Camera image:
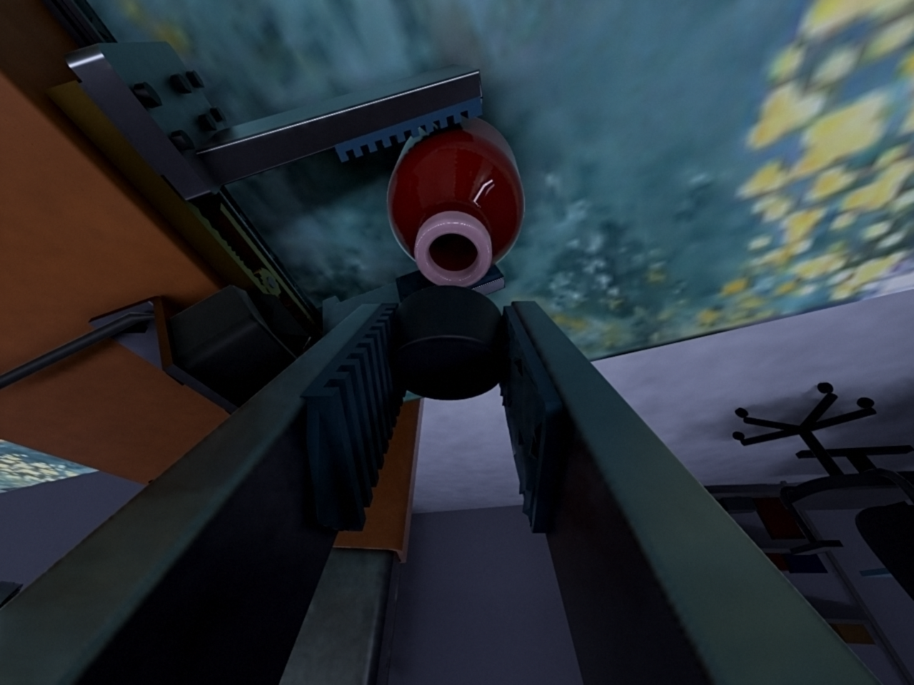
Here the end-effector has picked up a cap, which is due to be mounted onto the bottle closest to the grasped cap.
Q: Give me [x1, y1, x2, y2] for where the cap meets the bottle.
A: [320, 130, 590, 400]
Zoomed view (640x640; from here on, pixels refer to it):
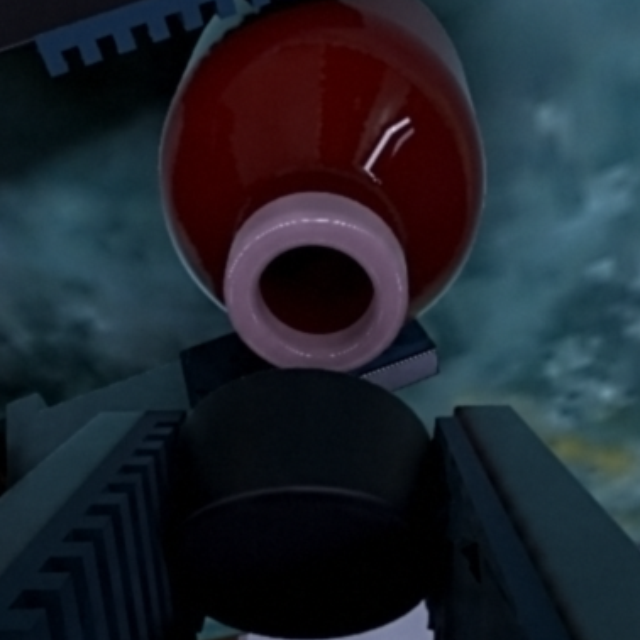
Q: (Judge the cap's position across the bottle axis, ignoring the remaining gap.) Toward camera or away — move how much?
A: 4.1 mm toward the camera.
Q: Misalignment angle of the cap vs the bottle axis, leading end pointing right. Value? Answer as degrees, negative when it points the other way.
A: -1
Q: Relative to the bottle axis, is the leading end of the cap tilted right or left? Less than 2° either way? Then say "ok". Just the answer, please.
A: ok
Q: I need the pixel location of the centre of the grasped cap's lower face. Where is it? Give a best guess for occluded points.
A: x=305, y=463
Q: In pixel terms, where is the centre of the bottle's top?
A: x=314, y=305
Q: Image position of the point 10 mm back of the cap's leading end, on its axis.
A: x=302, y=542
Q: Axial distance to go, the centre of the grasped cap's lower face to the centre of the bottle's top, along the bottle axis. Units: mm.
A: 21.9 mm
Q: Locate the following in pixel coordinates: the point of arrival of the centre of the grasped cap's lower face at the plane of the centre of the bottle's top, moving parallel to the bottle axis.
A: x=313, y=334
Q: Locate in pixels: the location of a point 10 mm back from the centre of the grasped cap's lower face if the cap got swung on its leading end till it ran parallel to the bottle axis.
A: x=300, y=540
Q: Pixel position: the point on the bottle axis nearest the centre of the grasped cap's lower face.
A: x=306, y=434
